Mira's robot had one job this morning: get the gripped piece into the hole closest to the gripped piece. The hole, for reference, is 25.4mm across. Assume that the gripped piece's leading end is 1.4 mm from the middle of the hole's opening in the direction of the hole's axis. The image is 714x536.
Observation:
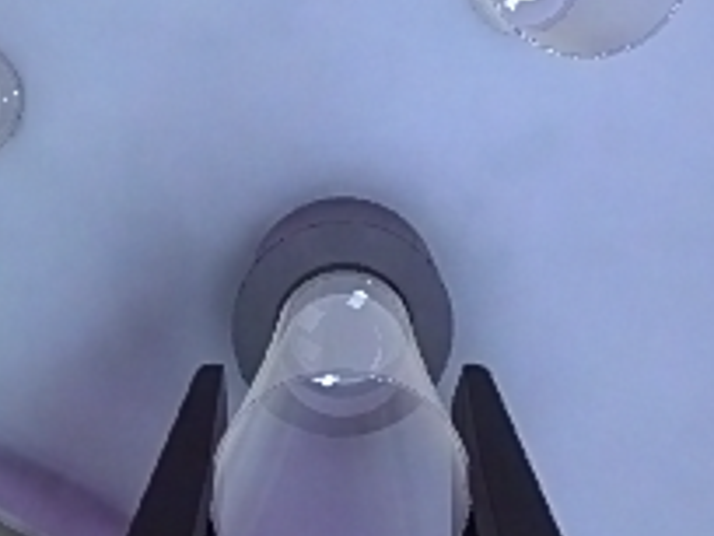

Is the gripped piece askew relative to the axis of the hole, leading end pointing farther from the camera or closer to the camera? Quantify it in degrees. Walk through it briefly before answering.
Leading end at (344, 330)
50 mm back along its center line: (339, 475)
If it were straight, that would be at (346, 440)
The difference has a component of 34.9 px farther from the camera
At about 7.39 px/mm, that's 34.9 / 7.39 = 4.7 mm
Its rear end leans asin(4.7 / 50) = 5° that way, so its leading end points closer to the camera
Final answer: Closer, 5°
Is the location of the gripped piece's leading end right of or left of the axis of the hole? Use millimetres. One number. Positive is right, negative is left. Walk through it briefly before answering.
Leading end at (344, 330), hole at (343, 330)
Gap along the axis ≈ 1.4 mm
Pushed straight in, it lands at (344, 328)
Its miss has a component of 1.2 px right
Scale that way ≈ 5.48 px/mm
Offset = 1.2 / 5.48 = 0.2 mm
Final answer: 0.2
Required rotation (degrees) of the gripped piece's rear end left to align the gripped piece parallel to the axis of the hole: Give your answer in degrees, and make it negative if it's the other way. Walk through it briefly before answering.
Leading end at (344, 330)
50 mm back along its center line: (339, 475)
If it were straight, that would be at (346, 440)
The difference has a component of 7.5 px left
At about 7.68 px/mm, that's 7.5 / 7.68 = 1.0 mm
Its rear end leans asin(1.0 / 50) = 1° that way, so its leading end points right
Final answer: -1
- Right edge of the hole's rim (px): (412, 328)
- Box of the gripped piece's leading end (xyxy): [278, 268, 409, 391]
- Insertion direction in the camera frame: [-0.06, -0.10, 0.99]
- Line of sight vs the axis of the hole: 16°
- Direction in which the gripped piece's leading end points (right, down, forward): [-0.04, -0.19, 0.98]
